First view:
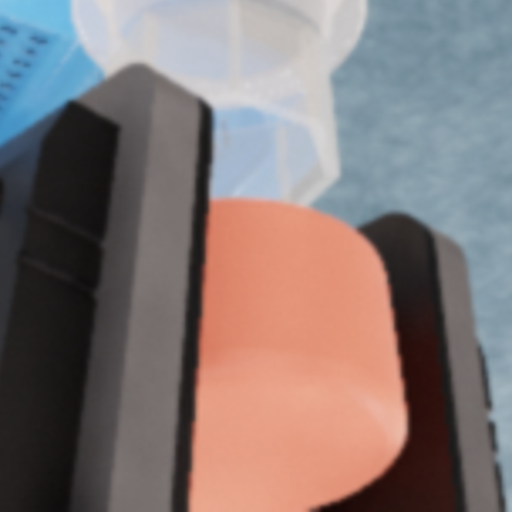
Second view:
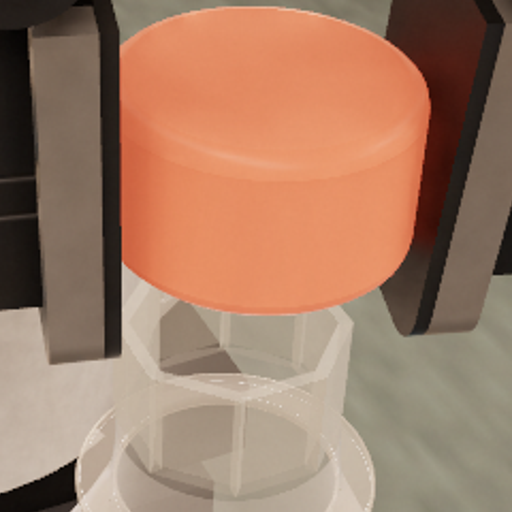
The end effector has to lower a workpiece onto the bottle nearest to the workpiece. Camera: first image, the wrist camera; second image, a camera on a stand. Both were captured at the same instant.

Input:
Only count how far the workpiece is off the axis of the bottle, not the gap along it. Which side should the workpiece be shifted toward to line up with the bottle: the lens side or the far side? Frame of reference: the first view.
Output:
the lens side
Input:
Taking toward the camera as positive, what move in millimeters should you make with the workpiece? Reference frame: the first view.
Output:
1.6 mm
